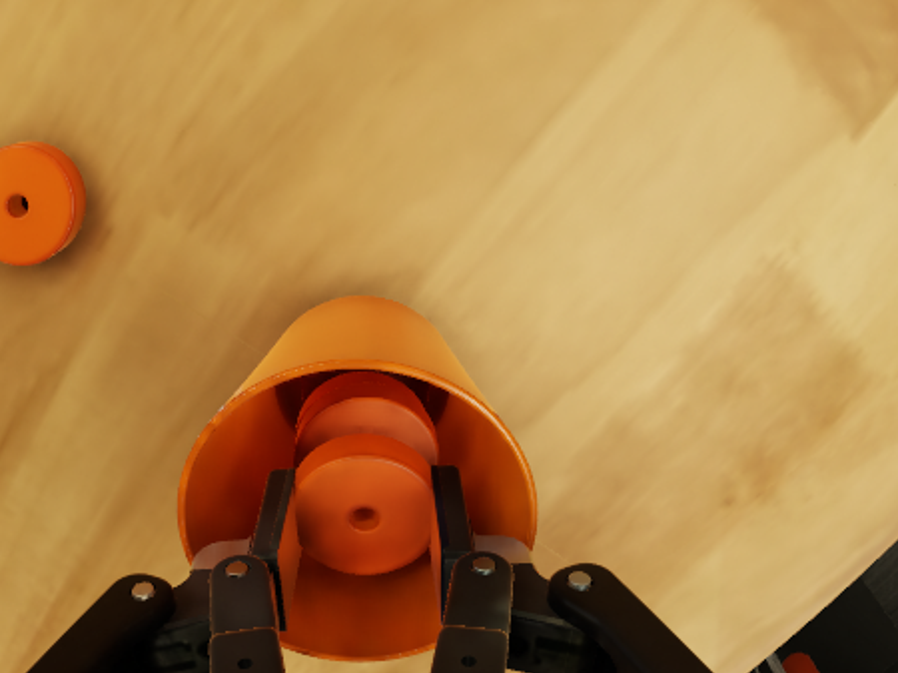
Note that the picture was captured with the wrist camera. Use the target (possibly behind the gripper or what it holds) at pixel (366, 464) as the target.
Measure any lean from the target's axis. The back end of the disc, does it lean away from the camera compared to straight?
Yes
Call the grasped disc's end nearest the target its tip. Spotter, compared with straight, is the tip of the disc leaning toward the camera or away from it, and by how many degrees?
Toward the camera, 5.6°
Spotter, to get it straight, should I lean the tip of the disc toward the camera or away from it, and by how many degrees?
Away from the camera, 5.6°
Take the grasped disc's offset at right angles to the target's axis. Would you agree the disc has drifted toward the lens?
No
